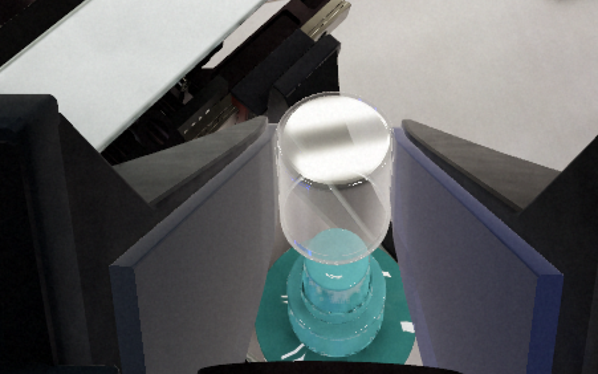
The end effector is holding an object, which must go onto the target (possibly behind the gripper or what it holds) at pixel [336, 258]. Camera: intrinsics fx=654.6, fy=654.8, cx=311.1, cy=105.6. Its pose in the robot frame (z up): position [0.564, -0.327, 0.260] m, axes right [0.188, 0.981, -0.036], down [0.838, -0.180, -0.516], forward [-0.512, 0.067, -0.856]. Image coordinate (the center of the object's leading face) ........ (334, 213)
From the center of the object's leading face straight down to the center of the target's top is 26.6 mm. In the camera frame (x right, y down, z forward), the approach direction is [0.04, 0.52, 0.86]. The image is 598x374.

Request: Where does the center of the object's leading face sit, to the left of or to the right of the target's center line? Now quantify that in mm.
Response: left, 0.3 mm
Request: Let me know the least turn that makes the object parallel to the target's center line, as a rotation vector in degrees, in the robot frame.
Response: [2, 6, 0]
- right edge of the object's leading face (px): (389, 213)
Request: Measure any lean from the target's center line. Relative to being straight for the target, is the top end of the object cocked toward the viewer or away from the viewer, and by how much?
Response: Away from the viewer, 7°
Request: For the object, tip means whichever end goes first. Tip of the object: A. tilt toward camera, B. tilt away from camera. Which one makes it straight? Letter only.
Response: B
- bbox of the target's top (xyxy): [304, 226, 369, 290]
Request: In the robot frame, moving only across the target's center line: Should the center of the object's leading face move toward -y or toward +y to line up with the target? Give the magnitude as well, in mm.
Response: +y, 0.3 mm
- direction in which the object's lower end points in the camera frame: [0.03, 0.61, 0.79]
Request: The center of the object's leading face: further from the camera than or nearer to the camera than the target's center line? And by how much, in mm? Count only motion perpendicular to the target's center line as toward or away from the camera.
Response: nearer, 0.1 mm
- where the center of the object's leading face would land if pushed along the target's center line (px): (335, 258)
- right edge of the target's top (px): (369, 257)
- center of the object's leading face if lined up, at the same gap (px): (336, 213)
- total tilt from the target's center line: 7 degrees
